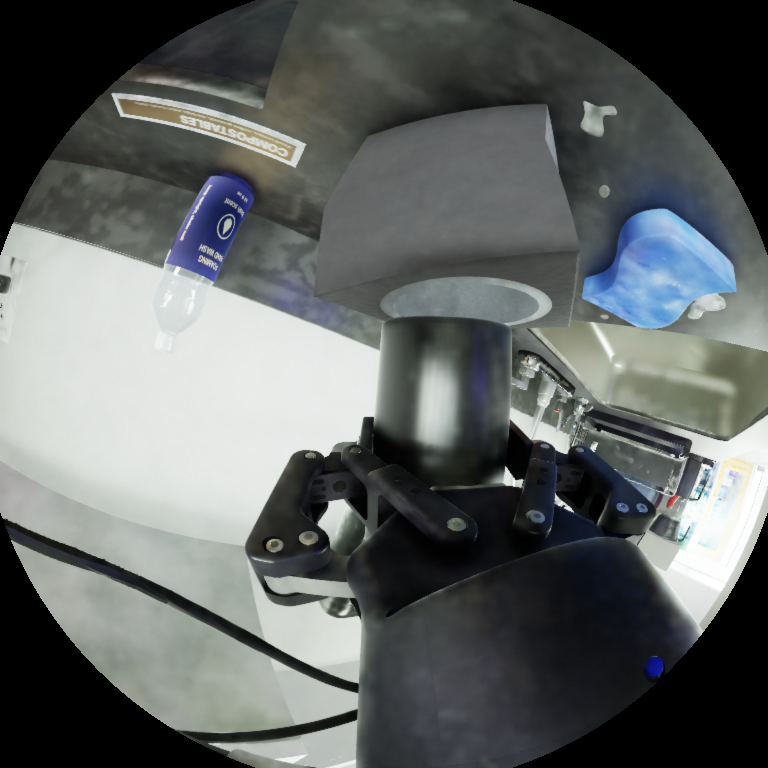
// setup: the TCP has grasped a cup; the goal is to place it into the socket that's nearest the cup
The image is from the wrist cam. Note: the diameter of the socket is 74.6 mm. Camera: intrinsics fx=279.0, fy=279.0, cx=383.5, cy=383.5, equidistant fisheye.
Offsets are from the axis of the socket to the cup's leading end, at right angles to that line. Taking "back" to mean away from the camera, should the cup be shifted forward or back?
forward
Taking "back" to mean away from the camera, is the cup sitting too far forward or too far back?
too far back
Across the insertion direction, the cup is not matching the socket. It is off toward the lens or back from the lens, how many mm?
Back from the lens, 7.0 mm.
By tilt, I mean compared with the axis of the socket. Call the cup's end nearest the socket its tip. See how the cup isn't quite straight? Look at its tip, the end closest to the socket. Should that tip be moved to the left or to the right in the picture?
Left
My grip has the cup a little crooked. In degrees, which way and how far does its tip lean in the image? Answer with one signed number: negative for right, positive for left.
-2°
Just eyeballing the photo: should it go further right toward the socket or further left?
It should go further right.
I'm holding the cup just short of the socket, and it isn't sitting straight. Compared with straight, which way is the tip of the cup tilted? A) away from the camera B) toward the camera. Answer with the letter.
B
